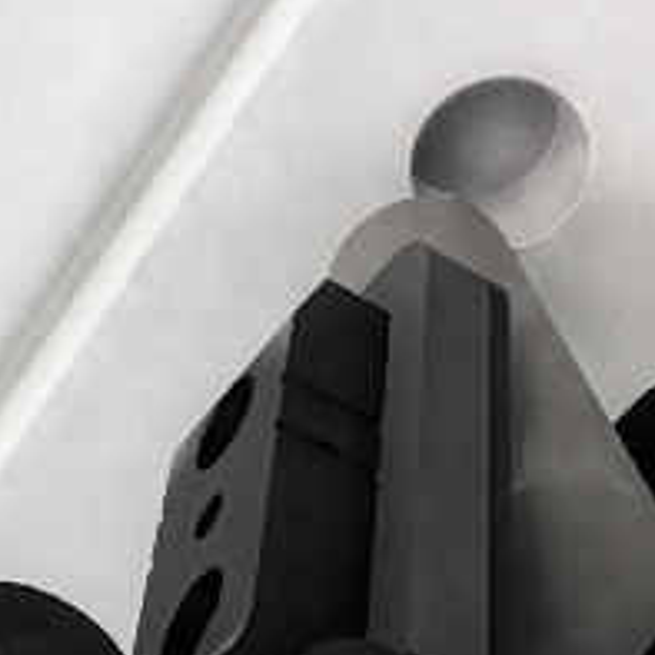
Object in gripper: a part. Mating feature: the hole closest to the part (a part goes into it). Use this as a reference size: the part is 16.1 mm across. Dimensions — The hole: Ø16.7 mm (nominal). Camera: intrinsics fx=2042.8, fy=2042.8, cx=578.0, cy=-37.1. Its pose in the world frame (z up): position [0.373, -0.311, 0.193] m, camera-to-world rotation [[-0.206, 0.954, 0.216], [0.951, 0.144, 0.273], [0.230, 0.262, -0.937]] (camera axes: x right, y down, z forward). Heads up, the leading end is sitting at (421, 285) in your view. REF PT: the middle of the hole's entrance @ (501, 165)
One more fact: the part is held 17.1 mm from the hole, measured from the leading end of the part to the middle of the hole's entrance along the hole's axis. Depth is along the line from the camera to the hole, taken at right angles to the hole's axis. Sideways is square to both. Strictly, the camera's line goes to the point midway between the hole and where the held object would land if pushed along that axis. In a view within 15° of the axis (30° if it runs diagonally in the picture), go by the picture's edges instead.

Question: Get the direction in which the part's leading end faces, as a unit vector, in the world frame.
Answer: [0.03, 0.00, -1.00]

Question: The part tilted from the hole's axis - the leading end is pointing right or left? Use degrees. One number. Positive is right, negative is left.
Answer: -1

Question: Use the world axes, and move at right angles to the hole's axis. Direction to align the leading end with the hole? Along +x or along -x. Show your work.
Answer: Move right ≈ 10.8 mm, along [-0.56, 0.83, 0.00]
Move farther from the camera ≈ 0.8 mm, along [0.83, 0.56, 0.00]
x: 10.8 × -0.56 + 0.8 × 0.83 = -5.4 mm
Answer: -x

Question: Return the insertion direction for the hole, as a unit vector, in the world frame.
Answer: [0.00, 0.00, -1.00]

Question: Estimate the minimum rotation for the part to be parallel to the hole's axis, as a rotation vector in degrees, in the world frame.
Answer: [0, 2, 0]

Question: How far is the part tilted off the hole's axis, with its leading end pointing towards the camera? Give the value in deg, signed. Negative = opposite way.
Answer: -1
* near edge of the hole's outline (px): (466, 87)
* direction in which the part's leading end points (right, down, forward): [-0.24, -0.23, 0.94]
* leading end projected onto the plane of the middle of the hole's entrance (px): (392, 208)
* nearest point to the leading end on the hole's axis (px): (541, 237)
